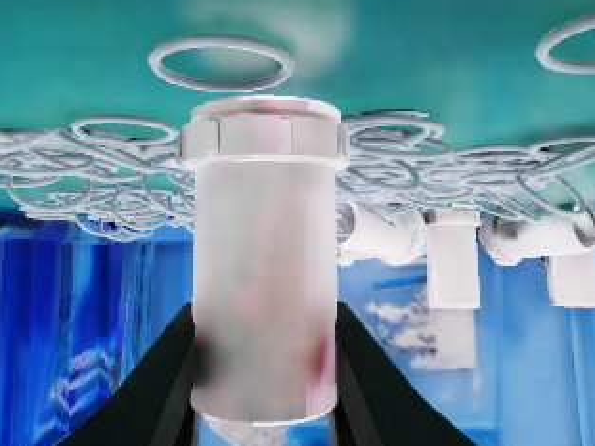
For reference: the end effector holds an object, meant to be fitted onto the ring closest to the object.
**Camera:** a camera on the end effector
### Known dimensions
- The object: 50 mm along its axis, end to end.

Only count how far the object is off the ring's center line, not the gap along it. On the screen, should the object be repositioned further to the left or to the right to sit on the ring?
It should be repositioned further to the left.
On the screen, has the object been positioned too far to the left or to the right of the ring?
It has been positioned too far to the right.
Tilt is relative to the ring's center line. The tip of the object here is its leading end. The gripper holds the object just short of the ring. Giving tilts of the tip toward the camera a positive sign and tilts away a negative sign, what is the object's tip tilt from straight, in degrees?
+4°
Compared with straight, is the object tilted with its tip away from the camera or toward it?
It's tilted with its tip toward the camera.
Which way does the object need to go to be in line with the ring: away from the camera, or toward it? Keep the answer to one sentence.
It needs to go toward the camera.
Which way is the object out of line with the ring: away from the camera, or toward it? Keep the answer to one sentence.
It is out of line away from the camera.
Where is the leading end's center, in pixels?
(266, 111)
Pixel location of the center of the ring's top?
(221, 70)
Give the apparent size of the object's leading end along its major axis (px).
148 px
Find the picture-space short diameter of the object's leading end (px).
30 px
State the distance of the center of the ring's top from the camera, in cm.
10.0 cm
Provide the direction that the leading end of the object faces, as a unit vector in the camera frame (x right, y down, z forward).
[0.00, -0.99, 0.13]
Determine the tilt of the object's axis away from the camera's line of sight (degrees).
78°
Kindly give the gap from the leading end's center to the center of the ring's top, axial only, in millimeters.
4.6 mm
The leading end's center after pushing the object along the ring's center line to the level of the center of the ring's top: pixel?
(266, 87)
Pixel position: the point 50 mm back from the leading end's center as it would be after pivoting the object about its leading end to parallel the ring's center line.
(262, 406)
